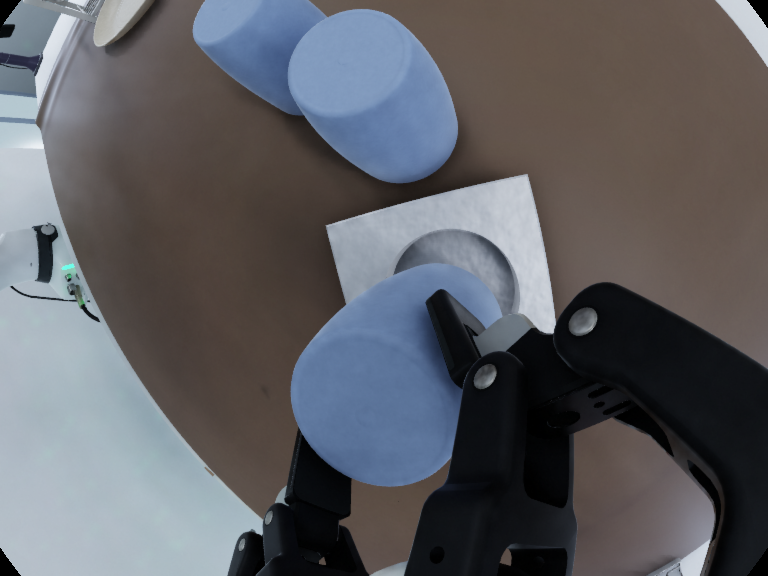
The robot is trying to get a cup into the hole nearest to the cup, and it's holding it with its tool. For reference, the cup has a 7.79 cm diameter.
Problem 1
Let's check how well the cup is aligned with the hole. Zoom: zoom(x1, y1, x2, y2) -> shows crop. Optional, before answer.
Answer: zoom(230, 80, 670, 520)
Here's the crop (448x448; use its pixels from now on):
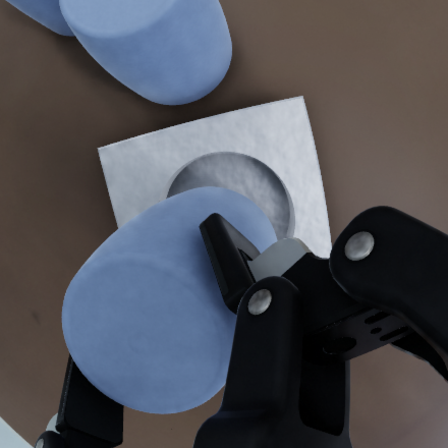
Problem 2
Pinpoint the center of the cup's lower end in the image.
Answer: [210, 255]
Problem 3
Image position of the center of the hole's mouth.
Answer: [224, 223]
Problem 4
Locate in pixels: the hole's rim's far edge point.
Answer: [206, 286]
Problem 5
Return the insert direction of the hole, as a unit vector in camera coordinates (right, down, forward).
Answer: [0.26, -0.19, 0.95]
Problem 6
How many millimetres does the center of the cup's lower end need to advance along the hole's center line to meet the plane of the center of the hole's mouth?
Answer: Hard to tell from nearly end-on: roughly 0 to 15 mm. A look from the side would help.
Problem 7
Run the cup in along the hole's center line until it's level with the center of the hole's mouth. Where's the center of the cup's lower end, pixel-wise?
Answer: [211, 252]
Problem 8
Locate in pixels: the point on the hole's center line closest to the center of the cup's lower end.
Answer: [224, 225]
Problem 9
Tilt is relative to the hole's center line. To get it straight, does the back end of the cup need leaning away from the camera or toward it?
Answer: Away from the camera
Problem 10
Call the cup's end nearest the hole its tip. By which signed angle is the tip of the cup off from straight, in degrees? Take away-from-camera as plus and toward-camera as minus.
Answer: +3°
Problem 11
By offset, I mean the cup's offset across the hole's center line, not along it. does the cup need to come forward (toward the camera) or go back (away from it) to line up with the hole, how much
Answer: forward, 19 mm
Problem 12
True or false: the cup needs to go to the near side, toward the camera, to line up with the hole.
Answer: True
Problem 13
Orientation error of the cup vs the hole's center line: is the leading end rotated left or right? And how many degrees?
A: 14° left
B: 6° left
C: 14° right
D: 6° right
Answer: D
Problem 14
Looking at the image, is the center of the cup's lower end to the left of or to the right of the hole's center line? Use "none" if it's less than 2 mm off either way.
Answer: Left
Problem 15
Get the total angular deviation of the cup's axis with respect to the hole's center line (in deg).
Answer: 7°
